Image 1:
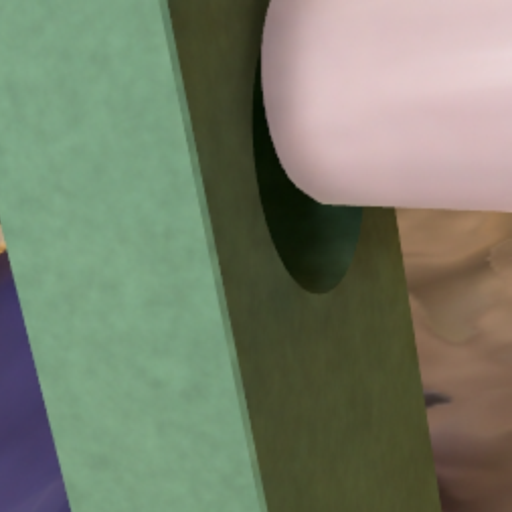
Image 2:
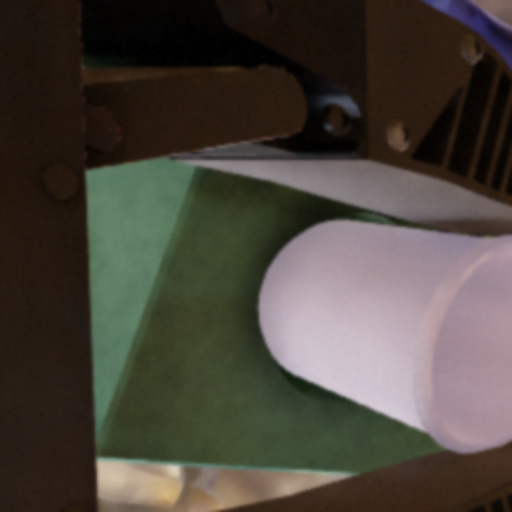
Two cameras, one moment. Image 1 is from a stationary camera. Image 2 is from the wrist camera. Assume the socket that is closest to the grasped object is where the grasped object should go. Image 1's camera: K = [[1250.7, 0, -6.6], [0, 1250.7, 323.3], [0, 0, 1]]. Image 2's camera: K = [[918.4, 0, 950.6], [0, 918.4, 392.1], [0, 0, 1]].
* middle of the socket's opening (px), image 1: [313, 148]
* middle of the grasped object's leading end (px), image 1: [306, 85]
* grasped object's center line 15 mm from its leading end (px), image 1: [426, 68]
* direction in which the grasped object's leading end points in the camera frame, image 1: [-0.81, 0.02, 0.59]
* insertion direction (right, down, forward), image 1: [-0.81, 0.03, 0.59]
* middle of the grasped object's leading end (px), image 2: [325, 298]
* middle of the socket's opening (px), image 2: [355, 308]
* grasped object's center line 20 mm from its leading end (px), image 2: [419, 324]
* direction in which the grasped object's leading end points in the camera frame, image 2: [-0.96, -0.25, 0.14]
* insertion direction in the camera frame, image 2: [-0.96, -0.24, 0.14]
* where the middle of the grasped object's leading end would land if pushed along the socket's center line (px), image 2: [324, 297]
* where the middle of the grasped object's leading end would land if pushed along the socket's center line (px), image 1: [304, 85]
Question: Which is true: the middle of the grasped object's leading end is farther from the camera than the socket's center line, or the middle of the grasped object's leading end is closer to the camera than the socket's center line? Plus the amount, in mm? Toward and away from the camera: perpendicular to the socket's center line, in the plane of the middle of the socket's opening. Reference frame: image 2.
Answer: 8.0 mm closer
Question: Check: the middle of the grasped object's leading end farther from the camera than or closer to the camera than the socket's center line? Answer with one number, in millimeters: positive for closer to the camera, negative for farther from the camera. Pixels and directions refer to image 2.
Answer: 8.0
